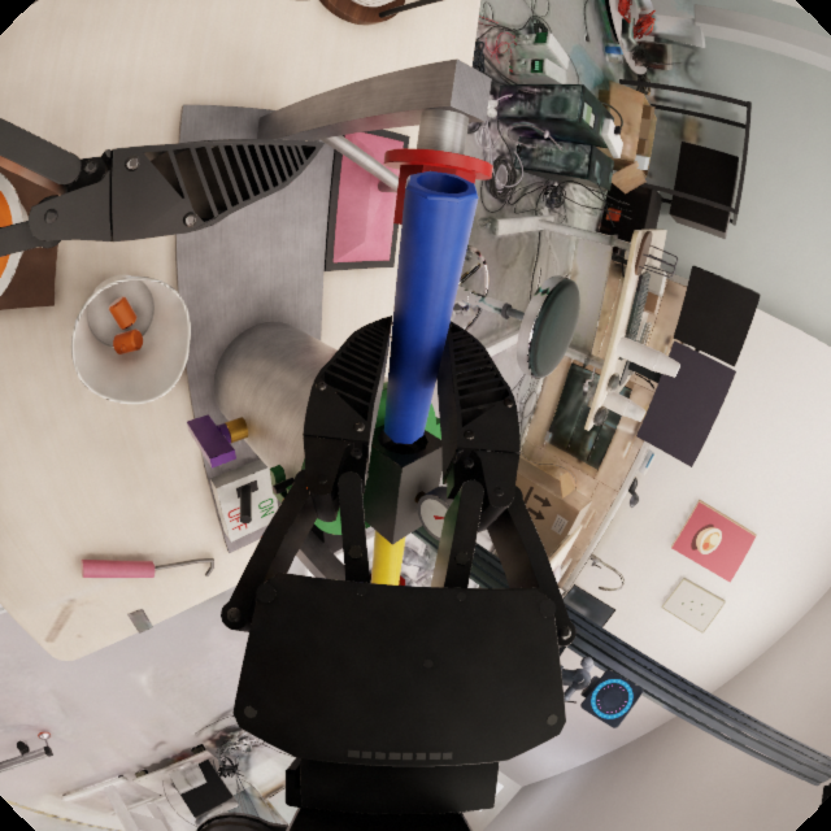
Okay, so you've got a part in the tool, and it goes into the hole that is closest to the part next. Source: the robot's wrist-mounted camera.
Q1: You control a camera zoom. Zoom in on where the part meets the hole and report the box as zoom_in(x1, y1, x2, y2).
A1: zoom_in(290, 270, 500, 480)
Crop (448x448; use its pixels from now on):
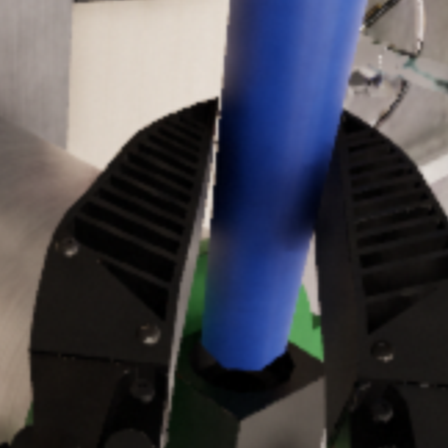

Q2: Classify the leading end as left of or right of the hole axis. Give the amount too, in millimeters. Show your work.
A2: Leading end at (243, 336), hole at (241, 361)
Gap along the axis ≈ 11.0 mm
Pushed straight in, it lands at (239, 370)
Its miss has a component of 1.2 px left
Scale that way ≈ 3.64 px/mm
Offset = 1.2 / 3.64 = 0.3 mm
Final answer: Left, 0.3 mm

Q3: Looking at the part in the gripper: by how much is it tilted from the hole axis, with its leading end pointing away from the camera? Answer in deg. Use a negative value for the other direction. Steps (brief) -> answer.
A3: If it were straight, the part would be seen about 58° from end-on
It's seen about 32° from end-on
Its back end leans 58 - 32 = 26° towards the camera, so its leading end points away from the camera
Final answer: 26

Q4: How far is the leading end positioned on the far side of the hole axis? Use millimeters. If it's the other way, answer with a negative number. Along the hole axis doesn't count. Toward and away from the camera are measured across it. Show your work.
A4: Leading end at (243, 336), hole at (241, 361)
Gap along the axis ≈ 11.0 mm
Pushed straight in, it lands at (239, 370)
Its miss has a component of 9.2 px towards the camera
Scale that way ≈ 2.06 px/mm
Offset = 9.2 / 2.06 = 4.5 mm
Final answer: -4.5
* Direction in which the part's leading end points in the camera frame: [-0.11, 0.56, 0.82]
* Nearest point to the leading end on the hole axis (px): (245, 327)
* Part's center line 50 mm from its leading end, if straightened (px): (266, 159)
